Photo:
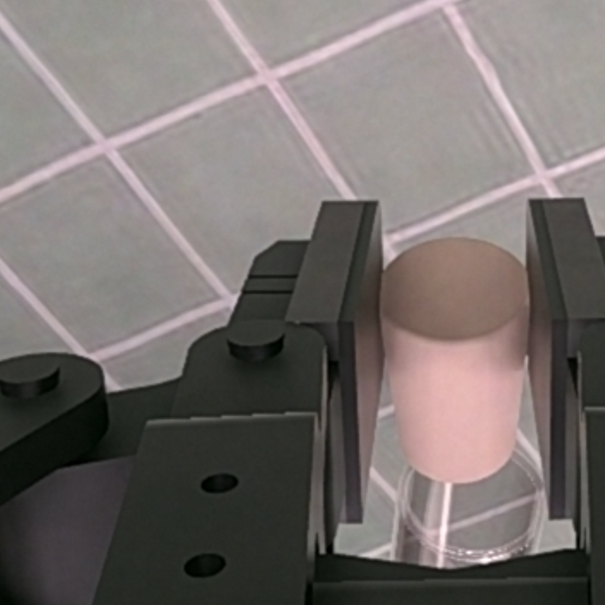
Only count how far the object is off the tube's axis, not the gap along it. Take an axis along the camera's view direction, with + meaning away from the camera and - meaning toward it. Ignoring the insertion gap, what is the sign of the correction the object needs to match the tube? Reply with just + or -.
-
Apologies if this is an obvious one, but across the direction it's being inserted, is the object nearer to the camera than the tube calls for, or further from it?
further
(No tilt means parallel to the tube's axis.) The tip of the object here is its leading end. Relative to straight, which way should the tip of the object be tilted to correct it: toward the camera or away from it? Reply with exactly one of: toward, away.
toward
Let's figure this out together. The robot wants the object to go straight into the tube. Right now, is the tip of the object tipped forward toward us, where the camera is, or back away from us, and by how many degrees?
Back away from us, 2 degrees.
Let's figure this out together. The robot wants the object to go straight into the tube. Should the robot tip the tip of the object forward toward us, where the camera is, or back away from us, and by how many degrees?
Forward toward us, 2 degrees.
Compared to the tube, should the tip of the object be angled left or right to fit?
Left.
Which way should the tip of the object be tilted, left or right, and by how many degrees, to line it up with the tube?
Left, 7 degrees
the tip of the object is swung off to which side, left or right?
right
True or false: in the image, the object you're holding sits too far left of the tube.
True
